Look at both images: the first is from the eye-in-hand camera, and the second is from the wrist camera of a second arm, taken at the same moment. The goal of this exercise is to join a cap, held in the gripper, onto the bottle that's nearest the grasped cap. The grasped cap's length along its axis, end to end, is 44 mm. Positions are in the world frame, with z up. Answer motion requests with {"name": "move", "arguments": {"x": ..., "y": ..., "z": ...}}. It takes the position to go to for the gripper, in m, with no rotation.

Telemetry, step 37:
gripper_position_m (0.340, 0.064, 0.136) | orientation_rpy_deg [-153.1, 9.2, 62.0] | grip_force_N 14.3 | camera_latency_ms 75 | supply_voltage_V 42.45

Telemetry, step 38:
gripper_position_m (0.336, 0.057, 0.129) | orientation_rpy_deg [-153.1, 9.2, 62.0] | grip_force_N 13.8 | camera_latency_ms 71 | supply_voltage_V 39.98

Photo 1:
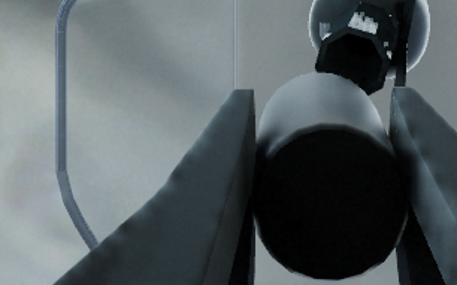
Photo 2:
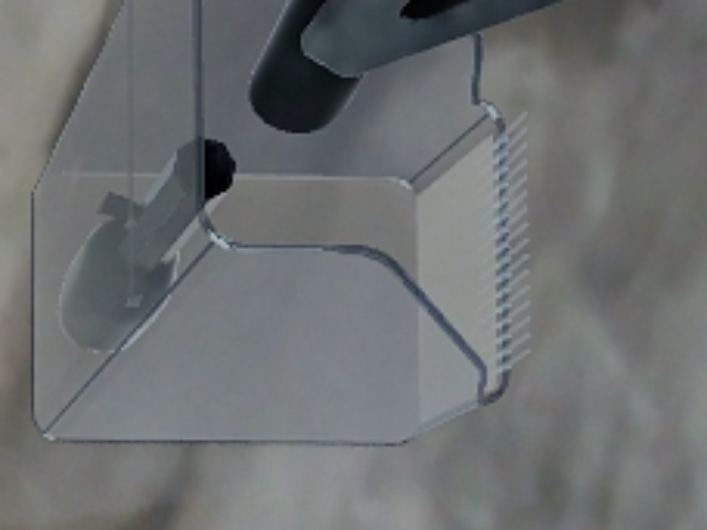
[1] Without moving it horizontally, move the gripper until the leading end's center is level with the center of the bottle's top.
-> {"name": "move", "arguments": {"x": 0.336, "y": 0.057, "z": 0.097}}
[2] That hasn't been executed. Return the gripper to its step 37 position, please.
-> {"name": "move", "arguments": {"x": 0.340, "y": 0.064, "z": 0.136}}
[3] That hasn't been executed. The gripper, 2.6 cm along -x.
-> {"name": "move", "arguments": {"x": 0.310, "y": 0.057, "z": 0.129}}
